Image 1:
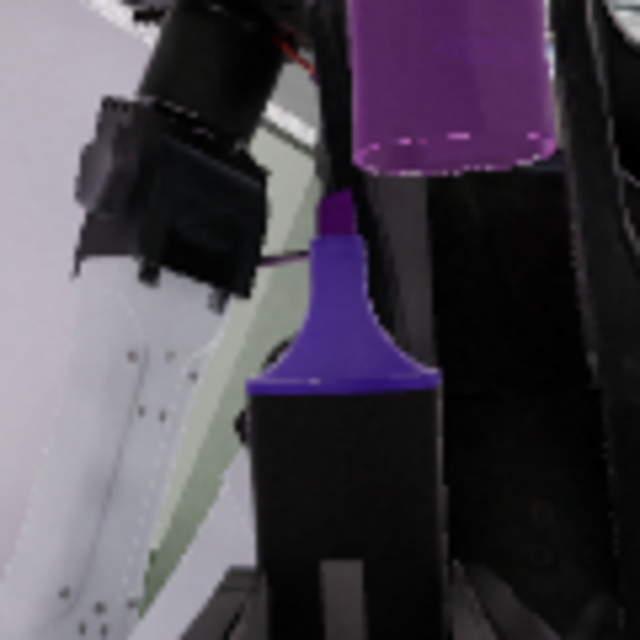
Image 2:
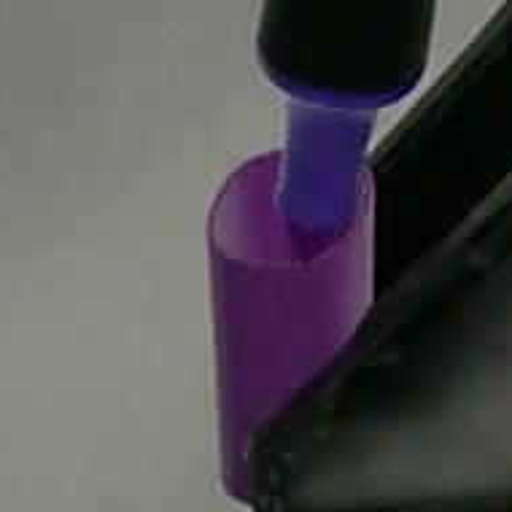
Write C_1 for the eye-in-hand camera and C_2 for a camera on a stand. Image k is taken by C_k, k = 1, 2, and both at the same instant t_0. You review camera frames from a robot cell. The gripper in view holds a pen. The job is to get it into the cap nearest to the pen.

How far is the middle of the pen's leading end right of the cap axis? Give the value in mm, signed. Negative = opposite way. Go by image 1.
-16.6
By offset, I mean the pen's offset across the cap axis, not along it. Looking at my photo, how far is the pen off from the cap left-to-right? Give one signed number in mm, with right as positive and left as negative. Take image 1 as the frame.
-16.6 mm
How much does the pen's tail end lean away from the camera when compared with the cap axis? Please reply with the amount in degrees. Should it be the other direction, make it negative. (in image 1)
10
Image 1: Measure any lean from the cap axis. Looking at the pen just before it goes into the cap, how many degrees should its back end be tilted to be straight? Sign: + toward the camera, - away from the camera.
+10°
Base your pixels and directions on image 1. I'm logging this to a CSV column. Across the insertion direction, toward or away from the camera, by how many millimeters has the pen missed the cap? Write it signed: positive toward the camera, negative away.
-5.3
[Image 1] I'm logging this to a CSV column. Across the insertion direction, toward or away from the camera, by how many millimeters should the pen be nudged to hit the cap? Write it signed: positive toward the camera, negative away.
5.3
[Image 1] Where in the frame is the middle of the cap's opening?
[454, 154]
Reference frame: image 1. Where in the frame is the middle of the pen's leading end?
[334, 189]
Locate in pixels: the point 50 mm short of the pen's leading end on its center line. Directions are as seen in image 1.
[350, 541]
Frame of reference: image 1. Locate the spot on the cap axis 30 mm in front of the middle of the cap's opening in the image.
[467, 377]
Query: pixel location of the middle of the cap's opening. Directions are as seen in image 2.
[290, 205]
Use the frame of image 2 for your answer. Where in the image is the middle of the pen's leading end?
[305, 264]
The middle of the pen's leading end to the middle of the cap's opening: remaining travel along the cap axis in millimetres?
2.3 mm
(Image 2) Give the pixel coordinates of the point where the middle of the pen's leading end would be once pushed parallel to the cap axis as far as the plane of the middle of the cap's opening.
[305, 284]
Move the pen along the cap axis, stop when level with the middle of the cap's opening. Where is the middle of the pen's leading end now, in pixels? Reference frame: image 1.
[333, 173]
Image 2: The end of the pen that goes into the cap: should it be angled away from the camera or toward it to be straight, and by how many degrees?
Toward the camera, 3°
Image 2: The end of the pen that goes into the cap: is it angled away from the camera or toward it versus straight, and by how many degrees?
Away from the camera, 3°
